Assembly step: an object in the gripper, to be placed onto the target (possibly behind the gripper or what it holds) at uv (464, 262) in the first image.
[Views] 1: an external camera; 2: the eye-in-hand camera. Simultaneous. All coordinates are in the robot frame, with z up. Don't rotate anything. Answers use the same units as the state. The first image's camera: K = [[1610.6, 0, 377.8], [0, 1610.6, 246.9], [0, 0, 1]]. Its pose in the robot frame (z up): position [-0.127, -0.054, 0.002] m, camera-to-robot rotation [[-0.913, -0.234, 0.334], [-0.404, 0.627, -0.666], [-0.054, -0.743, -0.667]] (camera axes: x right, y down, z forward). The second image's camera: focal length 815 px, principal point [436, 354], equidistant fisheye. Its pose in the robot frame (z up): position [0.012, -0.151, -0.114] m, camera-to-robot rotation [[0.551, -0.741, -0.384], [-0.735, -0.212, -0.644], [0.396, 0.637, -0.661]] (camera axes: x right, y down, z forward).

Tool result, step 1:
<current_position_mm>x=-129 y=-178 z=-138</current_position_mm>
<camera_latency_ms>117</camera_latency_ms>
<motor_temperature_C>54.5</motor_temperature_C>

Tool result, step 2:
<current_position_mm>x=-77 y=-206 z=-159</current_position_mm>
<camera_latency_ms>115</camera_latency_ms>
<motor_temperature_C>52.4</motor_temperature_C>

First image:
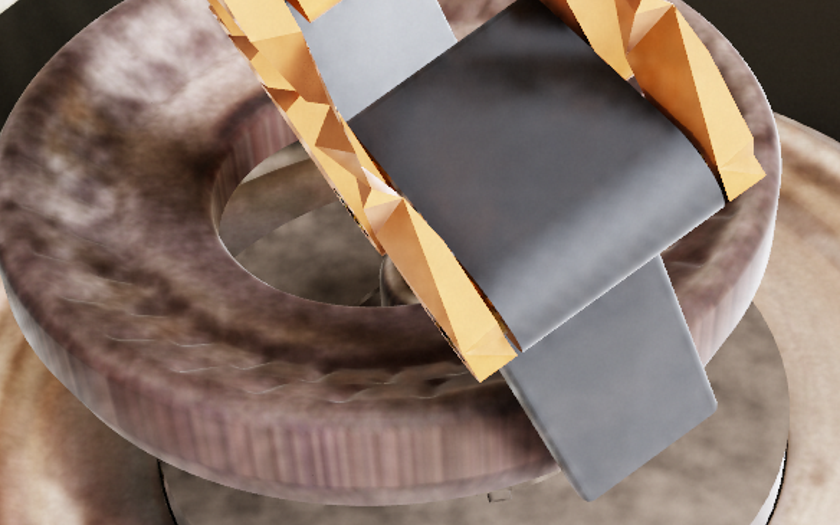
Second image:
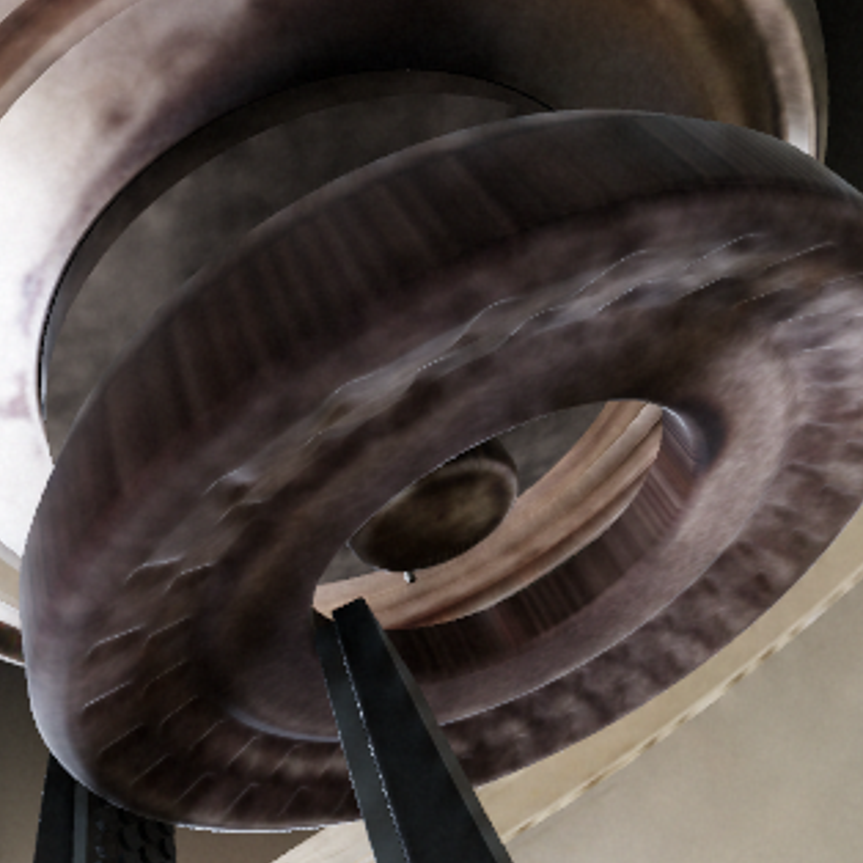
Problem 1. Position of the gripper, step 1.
x=-129 y=-178 z=-138
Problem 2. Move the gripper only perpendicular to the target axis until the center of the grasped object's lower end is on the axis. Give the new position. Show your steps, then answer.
Now at x=-77 y=-206 z=-159
Move by x=-12 y=-5 z=0
x: -77 - 12 = -89
y: -206 - 5 = -211
z: -159 + 0 = -159
Answer: x=-89 y=-211 z=-159
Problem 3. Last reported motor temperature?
52.4 C
